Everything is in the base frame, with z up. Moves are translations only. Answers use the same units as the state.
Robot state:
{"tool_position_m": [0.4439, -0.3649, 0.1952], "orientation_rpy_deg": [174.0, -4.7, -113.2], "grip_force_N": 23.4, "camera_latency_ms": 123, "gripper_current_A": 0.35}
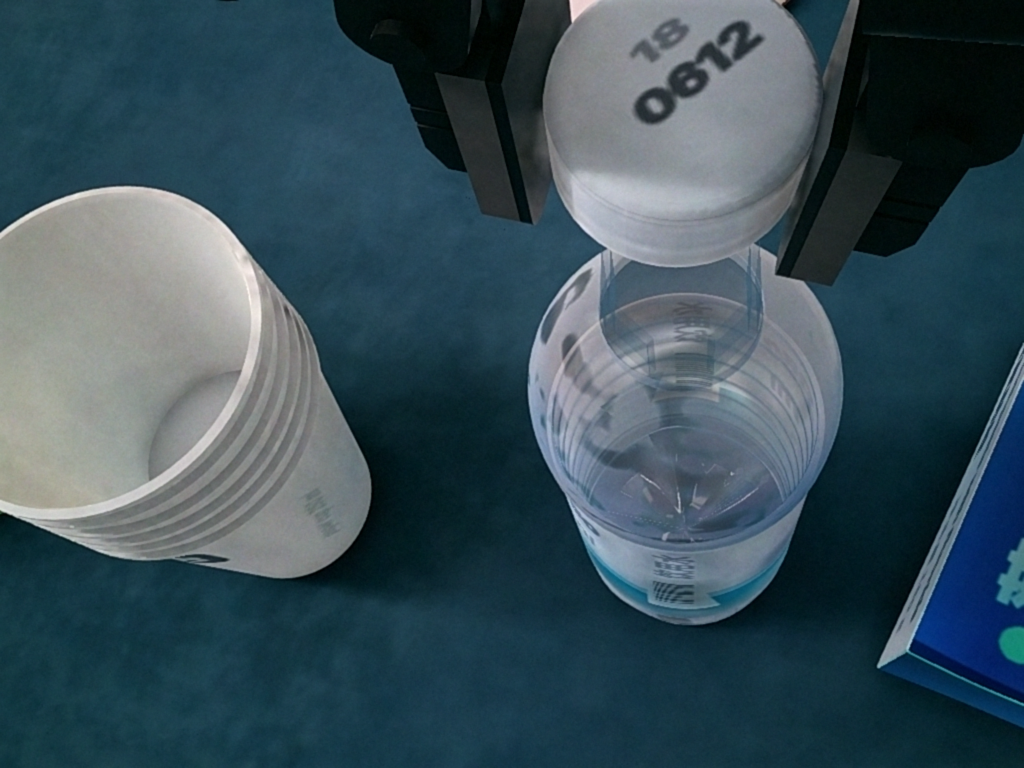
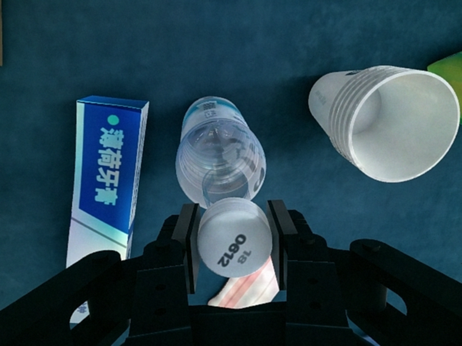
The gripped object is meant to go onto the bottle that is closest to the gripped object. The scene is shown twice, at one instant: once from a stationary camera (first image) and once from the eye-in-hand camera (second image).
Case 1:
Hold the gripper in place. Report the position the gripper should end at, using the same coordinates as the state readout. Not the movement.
[0.4439, -0.3649, 0.1952]
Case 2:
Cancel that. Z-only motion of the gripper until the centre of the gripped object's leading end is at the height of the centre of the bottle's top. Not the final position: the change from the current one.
[0.0000, 0.0000, -0.0308]
